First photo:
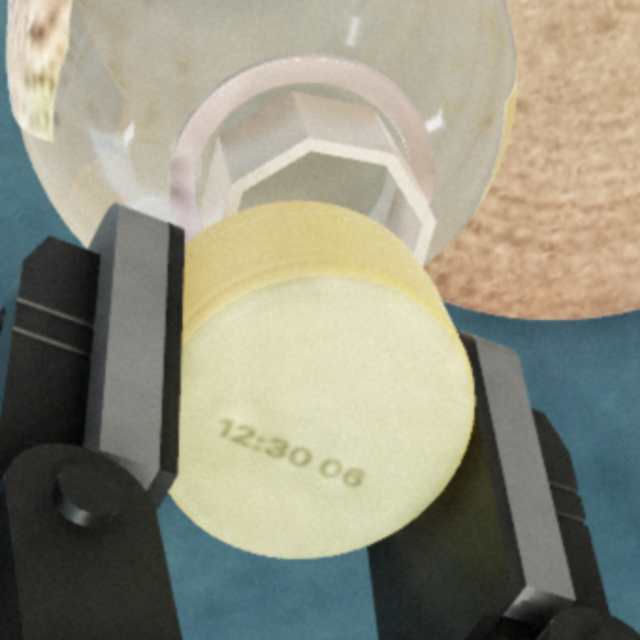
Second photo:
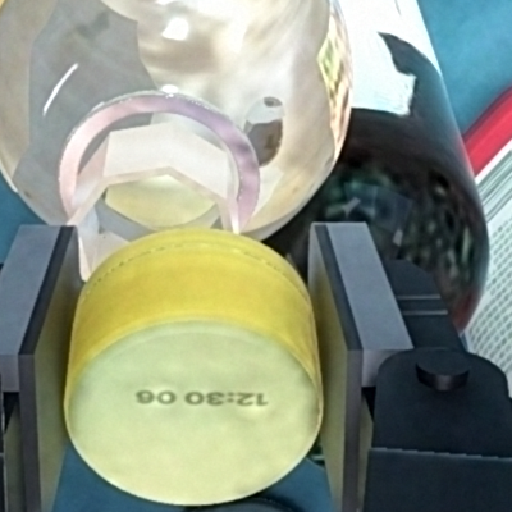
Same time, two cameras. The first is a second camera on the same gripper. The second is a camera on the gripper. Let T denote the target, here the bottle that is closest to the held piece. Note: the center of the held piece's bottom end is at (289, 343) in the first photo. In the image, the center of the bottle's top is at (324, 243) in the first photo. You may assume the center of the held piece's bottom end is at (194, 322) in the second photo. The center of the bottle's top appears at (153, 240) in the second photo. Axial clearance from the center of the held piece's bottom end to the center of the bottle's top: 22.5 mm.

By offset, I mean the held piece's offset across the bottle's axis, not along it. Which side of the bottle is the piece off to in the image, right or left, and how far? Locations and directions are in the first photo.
Left, 6.6 mm

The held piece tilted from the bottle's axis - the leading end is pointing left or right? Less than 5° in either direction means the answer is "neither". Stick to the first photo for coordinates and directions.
neither

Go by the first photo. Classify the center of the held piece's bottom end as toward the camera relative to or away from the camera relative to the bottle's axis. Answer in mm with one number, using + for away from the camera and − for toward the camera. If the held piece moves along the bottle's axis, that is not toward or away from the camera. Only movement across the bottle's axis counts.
-2.3

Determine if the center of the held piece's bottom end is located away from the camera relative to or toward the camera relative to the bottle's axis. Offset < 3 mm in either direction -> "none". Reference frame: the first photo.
none

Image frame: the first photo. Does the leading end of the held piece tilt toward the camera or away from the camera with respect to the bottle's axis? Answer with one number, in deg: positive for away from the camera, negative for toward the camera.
2.5
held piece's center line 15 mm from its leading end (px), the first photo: (313, 414)
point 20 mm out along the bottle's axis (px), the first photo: (354, 329)
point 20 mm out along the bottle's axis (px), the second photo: (145, 326)
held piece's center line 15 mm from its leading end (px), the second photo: (194, 406)
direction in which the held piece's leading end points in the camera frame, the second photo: [-0.05, -0.51, 0.86]
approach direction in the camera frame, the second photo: [-0.03, -0.47, 0.88]
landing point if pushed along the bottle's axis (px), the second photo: (198, 225)
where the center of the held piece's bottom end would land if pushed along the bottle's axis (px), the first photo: (261, 244)

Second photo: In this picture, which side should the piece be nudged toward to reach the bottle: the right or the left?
It should be nudged toward the left.

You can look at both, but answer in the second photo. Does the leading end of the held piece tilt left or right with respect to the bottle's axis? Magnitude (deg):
left, 1.0°

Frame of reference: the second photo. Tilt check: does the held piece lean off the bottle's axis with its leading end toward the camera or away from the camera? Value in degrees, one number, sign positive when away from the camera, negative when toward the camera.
-2.5

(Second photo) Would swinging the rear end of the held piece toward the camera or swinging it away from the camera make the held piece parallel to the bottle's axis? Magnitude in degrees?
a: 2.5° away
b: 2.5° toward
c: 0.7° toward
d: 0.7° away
b
